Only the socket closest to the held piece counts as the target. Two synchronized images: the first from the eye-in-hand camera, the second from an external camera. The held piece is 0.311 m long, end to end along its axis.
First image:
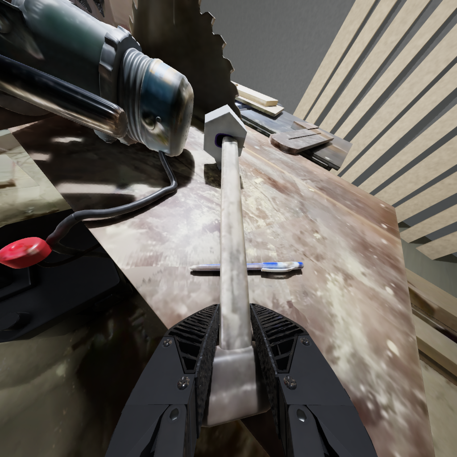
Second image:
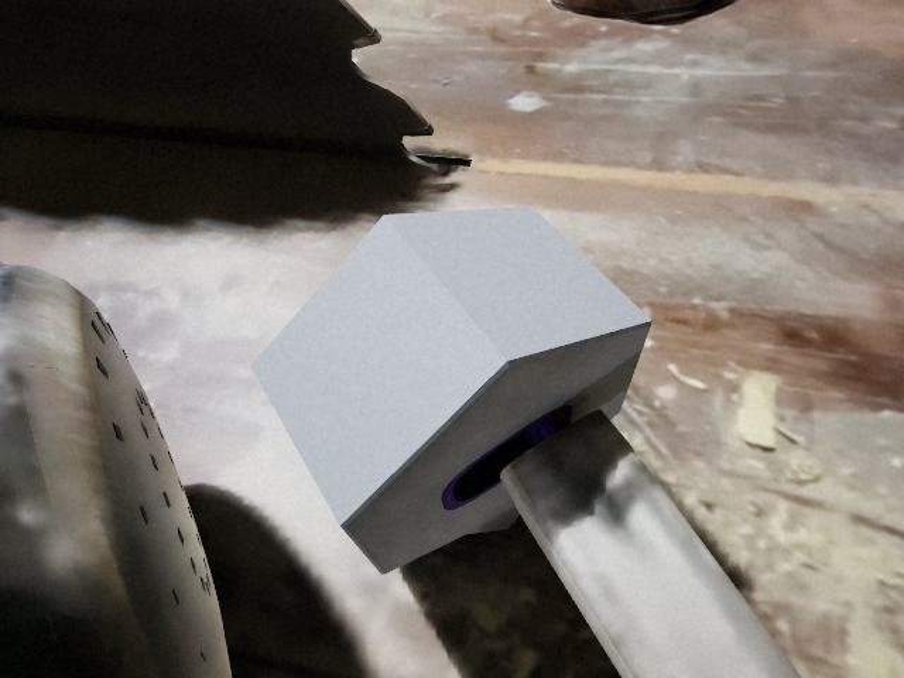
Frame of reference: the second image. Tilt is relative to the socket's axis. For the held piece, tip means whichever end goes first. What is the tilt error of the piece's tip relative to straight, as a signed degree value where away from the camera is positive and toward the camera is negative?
-8°

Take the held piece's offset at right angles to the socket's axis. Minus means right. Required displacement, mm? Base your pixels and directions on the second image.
8.7 mm

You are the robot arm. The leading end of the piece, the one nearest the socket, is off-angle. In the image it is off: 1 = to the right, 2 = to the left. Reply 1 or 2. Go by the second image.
1

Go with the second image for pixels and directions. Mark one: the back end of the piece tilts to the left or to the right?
left

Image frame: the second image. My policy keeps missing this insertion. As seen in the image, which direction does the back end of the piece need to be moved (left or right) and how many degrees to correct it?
Right, 4 degrees
